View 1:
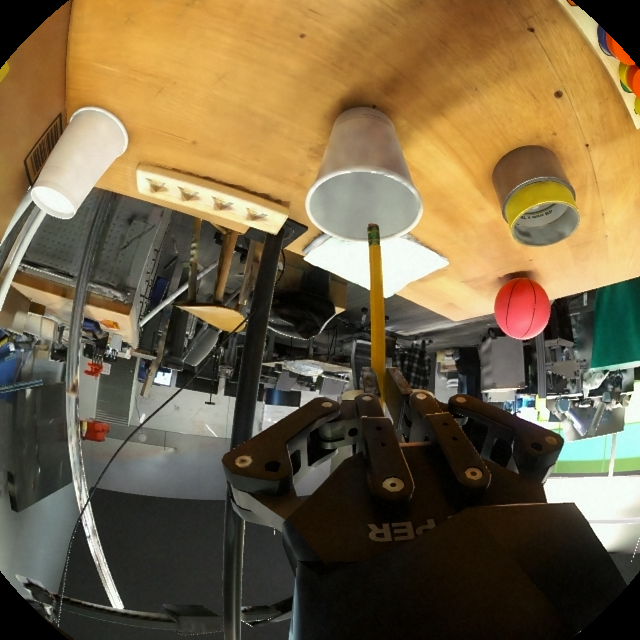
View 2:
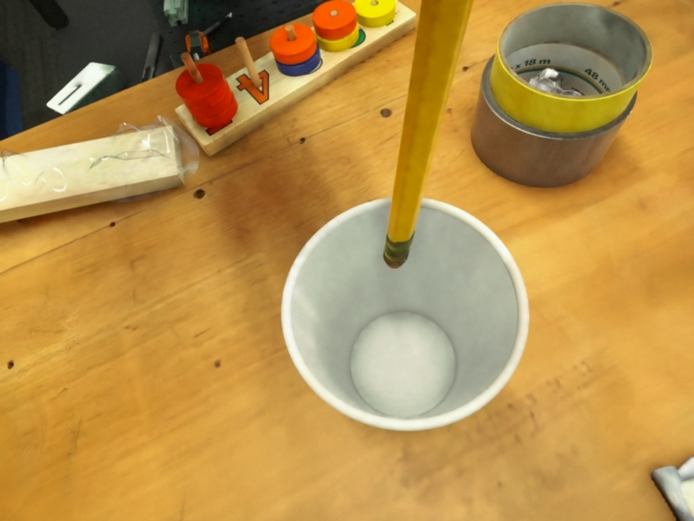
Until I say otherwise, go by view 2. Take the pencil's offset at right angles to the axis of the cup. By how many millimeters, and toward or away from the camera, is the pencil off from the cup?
8.0 mm away from the camera.
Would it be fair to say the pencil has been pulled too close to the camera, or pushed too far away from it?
pushed
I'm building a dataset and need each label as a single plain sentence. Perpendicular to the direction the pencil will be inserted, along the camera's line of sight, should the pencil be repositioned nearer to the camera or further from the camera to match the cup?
It should be repositioned nearer to the camera.
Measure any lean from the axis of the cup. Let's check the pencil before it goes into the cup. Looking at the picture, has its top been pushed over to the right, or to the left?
Right
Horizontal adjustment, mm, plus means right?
1.3 mm
